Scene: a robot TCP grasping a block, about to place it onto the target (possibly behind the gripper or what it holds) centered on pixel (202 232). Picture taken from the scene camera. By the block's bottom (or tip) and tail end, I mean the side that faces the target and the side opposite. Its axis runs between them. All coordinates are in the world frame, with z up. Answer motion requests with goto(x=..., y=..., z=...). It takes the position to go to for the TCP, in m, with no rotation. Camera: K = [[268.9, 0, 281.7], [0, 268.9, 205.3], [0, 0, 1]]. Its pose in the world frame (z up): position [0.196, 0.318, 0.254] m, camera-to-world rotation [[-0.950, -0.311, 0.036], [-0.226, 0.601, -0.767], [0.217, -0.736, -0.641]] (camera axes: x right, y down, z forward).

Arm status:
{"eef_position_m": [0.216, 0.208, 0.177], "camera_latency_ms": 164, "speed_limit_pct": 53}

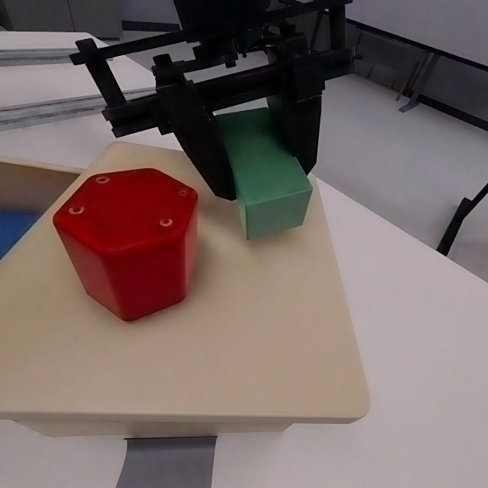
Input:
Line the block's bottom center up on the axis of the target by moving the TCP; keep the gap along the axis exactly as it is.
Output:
goto(x=0.235, y=0.233, z=0.177)
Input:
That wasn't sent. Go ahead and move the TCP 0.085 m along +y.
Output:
goto(x=0.216, y=0.293, z=0.177)
